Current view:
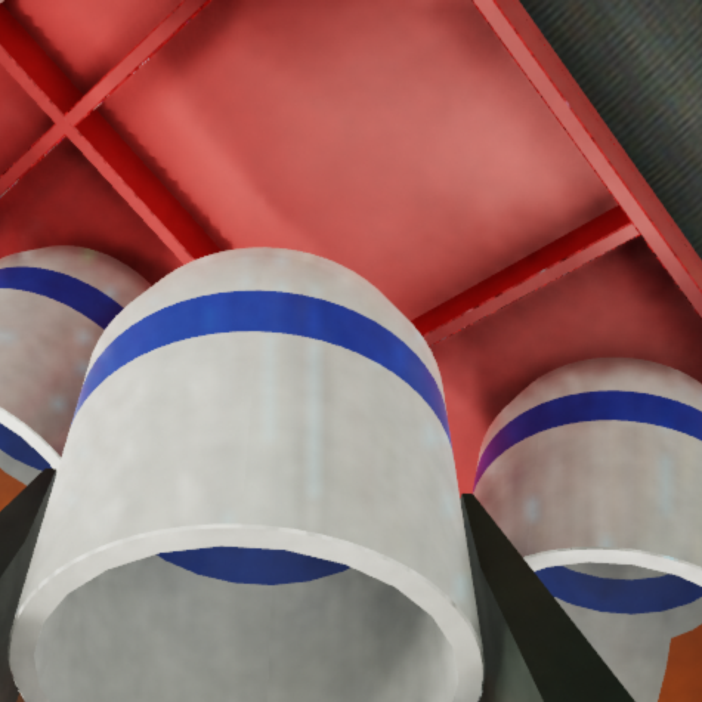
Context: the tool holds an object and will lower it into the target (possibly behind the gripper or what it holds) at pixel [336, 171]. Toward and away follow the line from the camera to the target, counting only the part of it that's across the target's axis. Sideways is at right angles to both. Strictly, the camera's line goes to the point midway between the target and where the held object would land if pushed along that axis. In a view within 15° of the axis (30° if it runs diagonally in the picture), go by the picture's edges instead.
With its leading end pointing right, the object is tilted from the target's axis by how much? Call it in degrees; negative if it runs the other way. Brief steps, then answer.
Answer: Leading end at (266, 370)
50 mm back along its center line: (249, 626)
If it were straight, that would be at (151, 600)
The difference has a component of 98.4 px right
At about 8.0 px/mm, that's 98.4 / 8.0 = 12.3 mm
Its rear end leans asin(12.3 / 50) = 14° that way, so its leading end points left
Final answer: -14
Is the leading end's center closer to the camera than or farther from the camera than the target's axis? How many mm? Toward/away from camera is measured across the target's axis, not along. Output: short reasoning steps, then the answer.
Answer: Leading end at (266, 370), target at (336, 171)
Gap along the axis ≈ 39.3 mm
Pushed straight in, it lands at (323, 255)
Its miss has a component of 79.3 px farther from the camera
Scale that way ≈ 4.57 px/mm
Offset = 79.3 / 4.57 = 17.4 mm
Final answer: farther, 17.4 mm
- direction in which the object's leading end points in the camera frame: [0.04, -0.63, 0.78]
